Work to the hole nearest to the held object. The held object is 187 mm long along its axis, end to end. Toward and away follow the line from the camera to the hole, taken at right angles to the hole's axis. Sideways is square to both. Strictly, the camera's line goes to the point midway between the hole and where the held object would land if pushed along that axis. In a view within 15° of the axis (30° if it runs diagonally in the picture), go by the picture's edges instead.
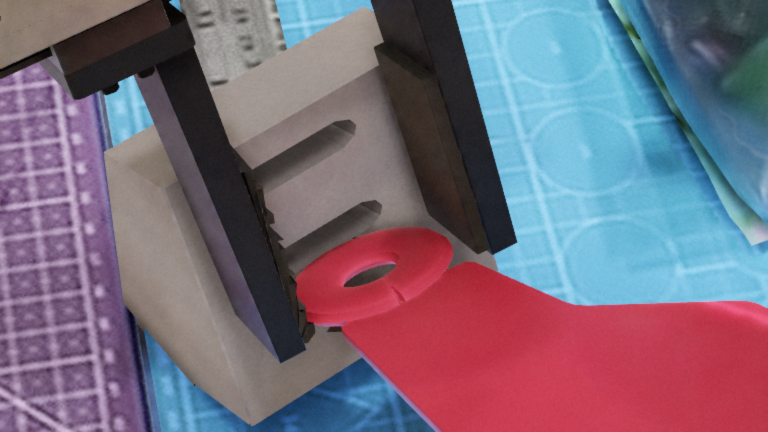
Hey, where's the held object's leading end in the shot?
[327, 255]
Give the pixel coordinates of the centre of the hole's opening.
[312, 247]
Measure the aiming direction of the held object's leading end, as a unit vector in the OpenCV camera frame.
[-0.52, -0.23, 0.82]
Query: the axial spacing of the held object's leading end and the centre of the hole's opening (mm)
6.5
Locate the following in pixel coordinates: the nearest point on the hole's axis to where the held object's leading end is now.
[326, 256]
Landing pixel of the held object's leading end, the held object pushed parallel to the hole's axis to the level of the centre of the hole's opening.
[312, 246]
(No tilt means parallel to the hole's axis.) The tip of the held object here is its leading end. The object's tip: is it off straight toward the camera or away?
Away, by 4°.
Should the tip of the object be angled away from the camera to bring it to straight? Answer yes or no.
no
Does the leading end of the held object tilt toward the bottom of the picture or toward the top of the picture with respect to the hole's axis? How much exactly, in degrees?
3° down
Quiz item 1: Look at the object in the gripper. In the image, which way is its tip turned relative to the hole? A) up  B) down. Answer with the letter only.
B
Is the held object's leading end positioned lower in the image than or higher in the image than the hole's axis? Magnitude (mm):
0.2 mm higher
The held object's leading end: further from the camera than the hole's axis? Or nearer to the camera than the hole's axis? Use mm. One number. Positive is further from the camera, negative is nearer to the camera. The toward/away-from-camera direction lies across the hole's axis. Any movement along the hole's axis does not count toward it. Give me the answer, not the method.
0.1
